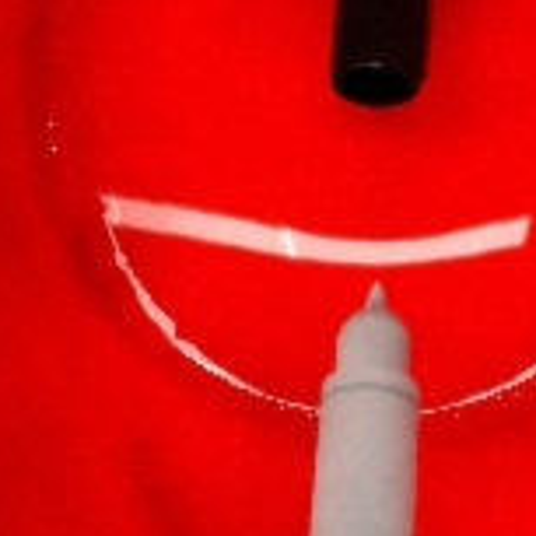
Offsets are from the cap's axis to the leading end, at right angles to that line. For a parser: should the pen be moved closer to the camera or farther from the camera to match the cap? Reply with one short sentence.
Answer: It should be moved farther from the camera.

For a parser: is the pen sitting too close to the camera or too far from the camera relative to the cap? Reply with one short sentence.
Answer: It is too close to the camera.

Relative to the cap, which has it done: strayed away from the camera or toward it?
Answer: toward

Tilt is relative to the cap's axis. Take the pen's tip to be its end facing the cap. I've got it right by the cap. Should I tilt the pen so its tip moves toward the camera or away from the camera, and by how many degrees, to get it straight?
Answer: Tip toward the camera, 11.0°

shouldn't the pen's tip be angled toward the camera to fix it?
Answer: yes

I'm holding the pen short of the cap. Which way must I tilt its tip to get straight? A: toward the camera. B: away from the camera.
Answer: A

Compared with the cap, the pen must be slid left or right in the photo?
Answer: Left

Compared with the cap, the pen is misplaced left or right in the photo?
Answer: Right
